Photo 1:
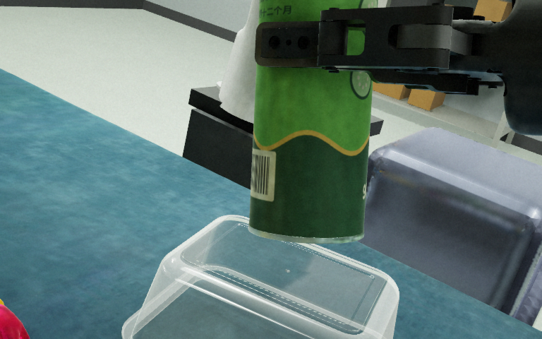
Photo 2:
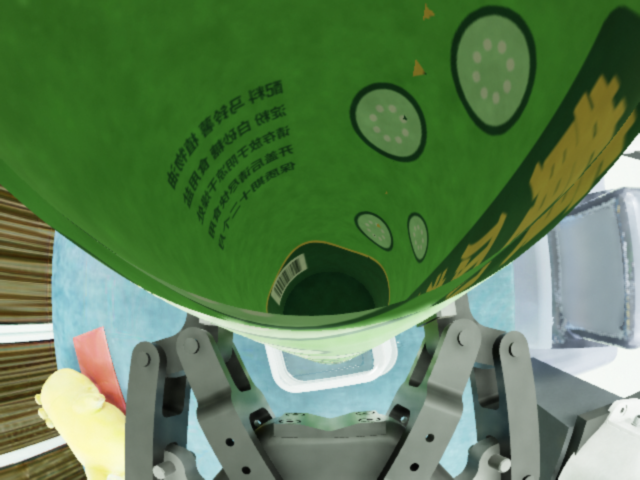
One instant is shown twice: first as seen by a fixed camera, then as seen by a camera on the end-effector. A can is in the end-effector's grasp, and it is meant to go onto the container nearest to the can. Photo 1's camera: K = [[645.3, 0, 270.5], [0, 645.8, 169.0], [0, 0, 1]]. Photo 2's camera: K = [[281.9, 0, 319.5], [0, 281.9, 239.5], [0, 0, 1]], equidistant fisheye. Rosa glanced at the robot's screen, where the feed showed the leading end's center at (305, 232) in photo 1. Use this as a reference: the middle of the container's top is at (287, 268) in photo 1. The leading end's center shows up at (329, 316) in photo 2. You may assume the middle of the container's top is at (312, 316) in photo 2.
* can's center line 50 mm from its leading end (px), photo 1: (310, 143)
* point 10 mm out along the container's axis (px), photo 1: (291, 252)
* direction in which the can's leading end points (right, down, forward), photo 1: [-0.05, 0.99, 0.09]
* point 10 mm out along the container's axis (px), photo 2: (309, 318)
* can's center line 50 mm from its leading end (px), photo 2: (328, 299)
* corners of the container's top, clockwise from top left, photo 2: (247, 257), (349, 230), (383, 376), (278, 392)
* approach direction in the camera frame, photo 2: [0.18, 0.14, 0.97]
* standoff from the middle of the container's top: 17 mm
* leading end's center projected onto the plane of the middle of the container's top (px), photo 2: (333, 314)
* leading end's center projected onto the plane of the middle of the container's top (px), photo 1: (298, 257)

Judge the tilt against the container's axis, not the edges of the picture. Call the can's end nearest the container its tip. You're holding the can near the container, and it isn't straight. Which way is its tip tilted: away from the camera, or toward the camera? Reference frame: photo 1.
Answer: toward

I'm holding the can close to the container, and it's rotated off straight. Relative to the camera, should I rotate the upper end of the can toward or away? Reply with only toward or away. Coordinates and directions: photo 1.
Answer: toward

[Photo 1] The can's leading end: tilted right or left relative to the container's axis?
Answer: right

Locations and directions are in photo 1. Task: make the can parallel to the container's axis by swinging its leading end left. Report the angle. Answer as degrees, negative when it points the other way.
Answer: +12

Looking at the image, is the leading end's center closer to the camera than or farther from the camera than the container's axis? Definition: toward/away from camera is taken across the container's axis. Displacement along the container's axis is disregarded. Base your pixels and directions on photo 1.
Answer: farther
